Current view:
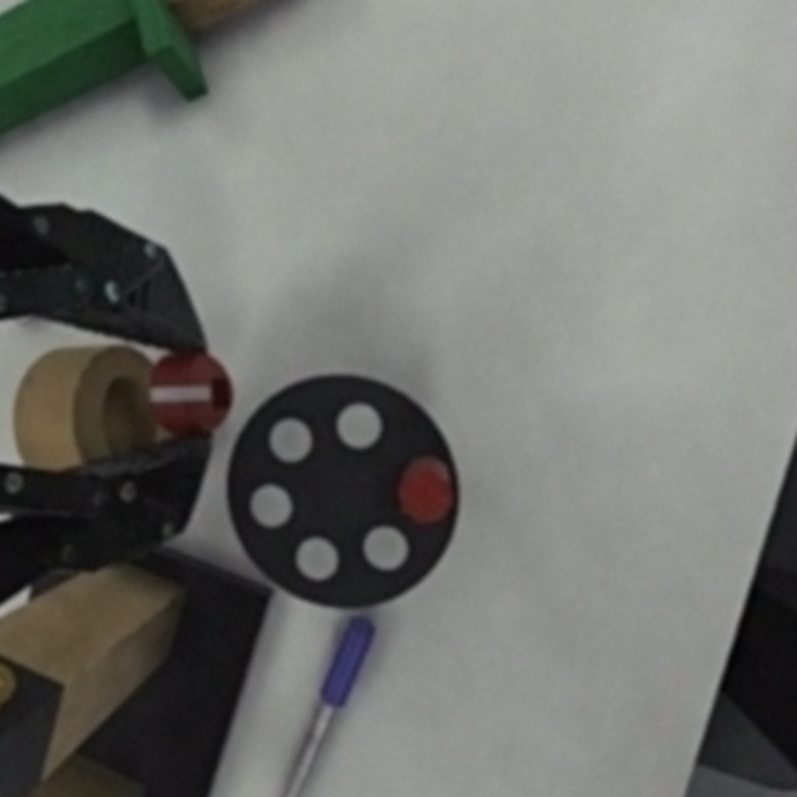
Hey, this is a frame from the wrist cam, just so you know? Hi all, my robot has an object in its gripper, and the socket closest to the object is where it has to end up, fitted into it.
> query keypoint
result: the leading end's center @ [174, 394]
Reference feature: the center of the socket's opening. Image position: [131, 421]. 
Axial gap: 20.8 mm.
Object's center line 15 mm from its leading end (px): [205, 393]
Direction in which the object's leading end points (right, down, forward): [-0.95, 0.01, 0.30]
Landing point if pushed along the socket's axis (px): [129, 396]

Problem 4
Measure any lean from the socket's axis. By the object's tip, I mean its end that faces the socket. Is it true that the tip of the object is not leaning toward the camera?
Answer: Yes

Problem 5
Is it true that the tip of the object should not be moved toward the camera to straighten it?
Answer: No

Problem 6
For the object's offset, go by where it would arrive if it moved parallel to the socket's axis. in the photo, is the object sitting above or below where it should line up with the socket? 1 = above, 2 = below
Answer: 1
